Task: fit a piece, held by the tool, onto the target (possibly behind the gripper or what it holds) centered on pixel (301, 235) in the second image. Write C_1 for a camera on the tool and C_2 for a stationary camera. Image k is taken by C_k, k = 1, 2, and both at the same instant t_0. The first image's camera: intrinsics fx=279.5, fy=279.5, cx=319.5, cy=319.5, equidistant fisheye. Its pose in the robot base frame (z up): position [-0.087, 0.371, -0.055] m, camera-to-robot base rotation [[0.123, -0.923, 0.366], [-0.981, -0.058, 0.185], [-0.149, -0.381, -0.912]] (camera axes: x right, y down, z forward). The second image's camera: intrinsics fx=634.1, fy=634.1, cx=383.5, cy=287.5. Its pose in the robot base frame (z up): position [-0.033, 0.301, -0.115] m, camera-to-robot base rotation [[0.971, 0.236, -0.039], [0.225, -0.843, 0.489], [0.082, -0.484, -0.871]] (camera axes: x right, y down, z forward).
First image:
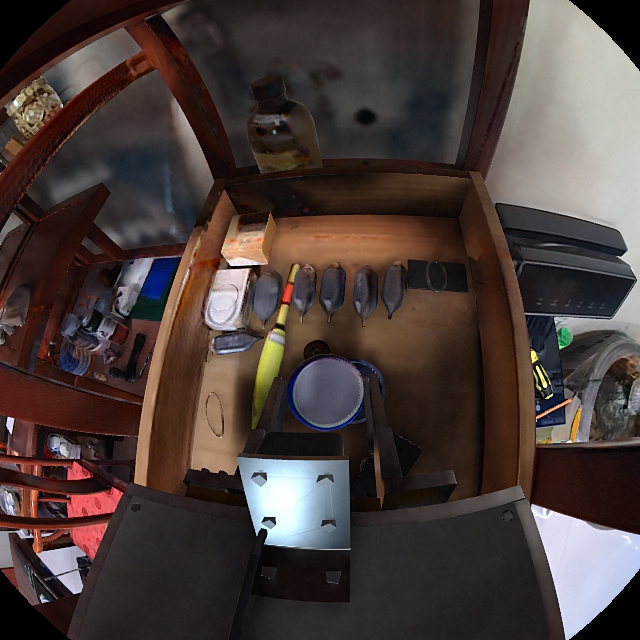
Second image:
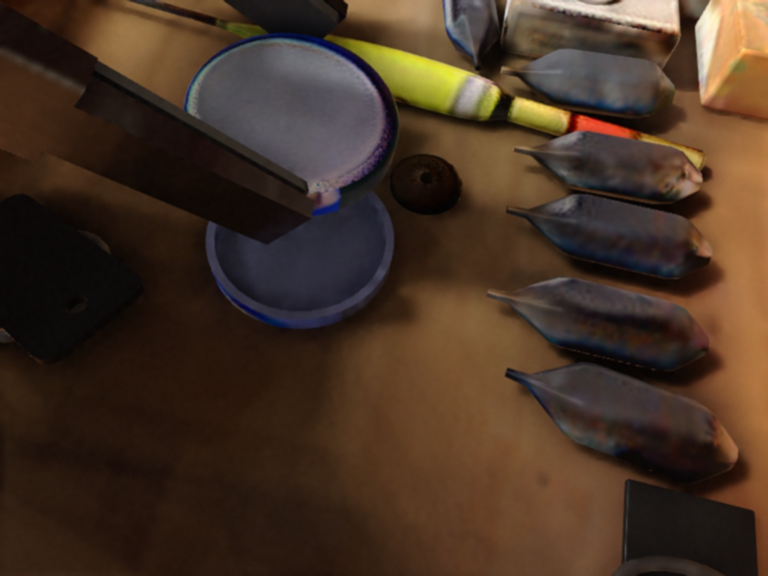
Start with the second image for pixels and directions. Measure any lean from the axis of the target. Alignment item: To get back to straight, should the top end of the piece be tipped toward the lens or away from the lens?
The top end should be tipped 3° away from the lens.
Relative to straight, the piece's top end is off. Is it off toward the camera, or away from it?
toward
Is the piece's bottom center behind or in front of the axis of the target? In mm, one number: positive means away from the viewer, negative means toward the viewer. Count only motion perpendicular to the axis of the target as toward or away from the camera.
15.4
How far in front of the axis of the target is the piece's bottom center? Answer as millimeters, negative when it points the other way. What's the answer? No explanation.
-15.4
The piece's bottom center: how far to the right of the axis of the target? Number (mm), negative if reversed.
-0.3
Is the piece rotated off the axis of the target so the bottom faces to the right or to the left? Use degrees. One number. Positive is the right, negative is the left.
-4
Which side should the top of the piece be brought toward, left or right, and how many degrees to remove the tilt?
Left, 4°
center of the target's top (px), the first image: (352, 390)
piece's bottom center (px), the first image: (326, 392)
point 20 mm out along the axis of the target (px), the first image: (350, 385)
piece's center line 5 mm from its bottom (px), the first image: (325, 390)
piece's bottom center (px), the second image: (293, 128)
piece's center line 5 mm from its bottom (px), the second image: (294, 113)
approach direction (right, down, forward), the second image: [-0.08, 0.48, 0.87]
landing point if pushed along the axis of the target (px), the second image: (296, 184)
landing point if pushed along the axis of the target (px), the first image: (329, 396)
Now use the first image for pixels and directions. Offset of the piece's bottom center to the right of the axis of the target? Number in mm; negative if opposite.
-15.0
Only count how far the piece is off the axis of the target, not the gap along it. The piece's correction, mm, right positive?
15.0 mm
